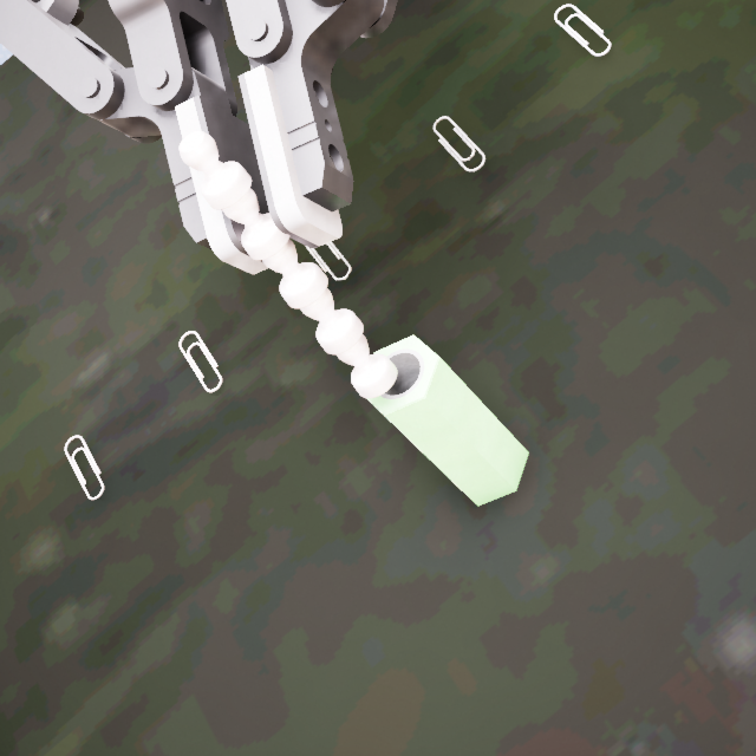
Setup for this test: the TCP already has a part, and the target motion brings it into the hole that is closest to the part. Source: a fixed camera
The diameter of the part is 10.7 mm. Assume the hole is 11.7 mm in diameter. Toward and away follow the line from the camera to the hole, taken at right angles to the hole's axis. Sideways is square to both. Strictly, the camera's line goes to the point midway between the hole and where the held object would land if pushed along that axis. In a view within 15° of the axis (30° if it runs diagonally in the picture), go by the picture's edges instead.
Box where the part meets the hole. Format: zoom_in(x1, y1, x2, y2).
zoom_in(270, 280, 480, 490)
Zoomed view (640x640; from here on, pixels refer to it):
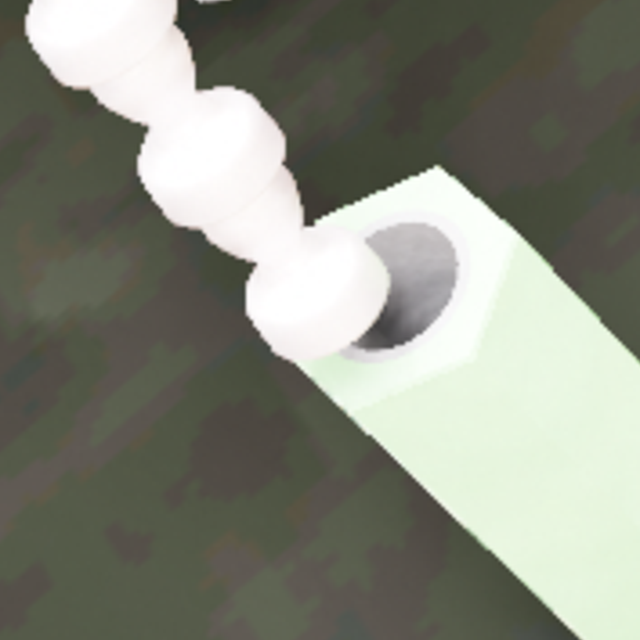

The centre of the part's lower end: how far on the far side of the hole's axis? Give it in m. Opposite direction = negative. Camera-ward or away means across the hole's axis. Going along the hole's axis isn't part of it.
-0.0035

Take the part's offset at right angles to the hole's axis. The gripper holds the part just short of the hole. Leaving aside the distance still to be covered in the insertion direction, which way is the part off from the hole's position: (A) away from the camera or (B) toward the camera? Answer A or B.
B

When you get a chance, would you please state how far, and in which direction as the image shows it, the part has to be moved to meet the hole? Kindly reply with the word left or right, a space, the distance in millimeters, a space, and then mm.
right 4.8 mm

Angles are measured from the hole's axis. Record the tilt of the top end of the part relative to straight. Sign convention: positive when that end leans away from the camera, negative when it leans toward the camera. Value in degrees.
11°

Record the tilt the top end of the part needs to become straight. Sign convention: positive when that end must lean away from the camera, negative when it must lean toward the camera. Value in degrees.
-11°

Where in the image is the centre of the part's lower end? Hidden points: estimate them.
(331, 310)

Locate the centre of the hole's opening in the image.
(392, 286)

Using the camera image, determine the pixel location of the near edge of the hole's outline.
(432, 325)

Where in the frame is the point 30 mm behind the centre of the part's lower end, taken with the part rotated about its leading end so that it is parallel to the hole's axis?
(132, 114)

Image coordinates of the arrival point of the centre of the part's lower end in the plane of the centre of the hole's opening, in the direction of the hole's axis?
(373, 352)
